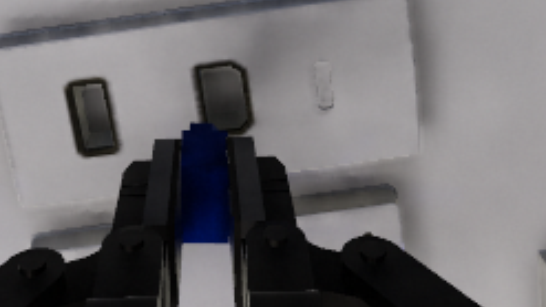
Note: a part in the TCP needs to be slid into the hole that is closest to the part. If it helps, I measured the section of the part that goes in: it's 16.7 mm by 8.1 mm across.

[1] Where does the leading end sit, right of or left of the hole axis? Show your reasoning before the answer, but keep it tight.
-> Leading end at (203, 150), hole at (224, 99)
Gap along the axis ≈ 11.3 mm
Pushed straight in, it lands at (203, 130)
Its miss has a component of 21.9 px left
Scale that way ≈ 3.56 px/mm
Offset = 21.9 / 3.56 = 6.2 mm
Answer: left
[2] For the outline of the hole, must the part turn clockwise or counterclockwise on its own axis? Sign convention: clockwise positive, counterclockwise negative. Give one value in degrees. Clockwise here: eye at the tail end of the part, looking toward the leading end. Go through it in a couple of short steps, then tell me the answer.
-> Across its leading end, its midline runs from (188, 150) to (218, 150)
Matched to the hole, that would run from (188, 152) to (218, 148)
So it's rolled about 10° clockwise
Answer: -10
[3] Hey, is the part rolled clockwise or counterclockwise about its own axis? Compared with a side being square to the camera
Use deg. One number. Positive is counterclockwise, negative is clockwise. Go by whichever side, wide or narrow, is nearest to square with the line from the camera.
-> -3
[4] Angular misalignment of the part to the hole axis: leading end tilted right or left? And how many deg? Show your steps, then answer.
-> Leading end at (203, 150)
20 mm back along its center line: (204, 192)
If it were straight, that would be at (203, 192)
The difference has a component of 1.1 px right
At about 4.09 px/mm, that's 1.1 / 4.09 = 0.3 mm
Its tail end leans asin(0.3 / 20) = 1° that way, so its leading end points left
Answer: left, 1 deg
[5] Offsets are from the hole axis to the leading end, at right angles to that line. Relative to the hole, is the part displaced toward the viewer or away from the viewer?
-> Away from the viewer
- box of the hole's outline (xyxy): [199, 66, 247, 132]
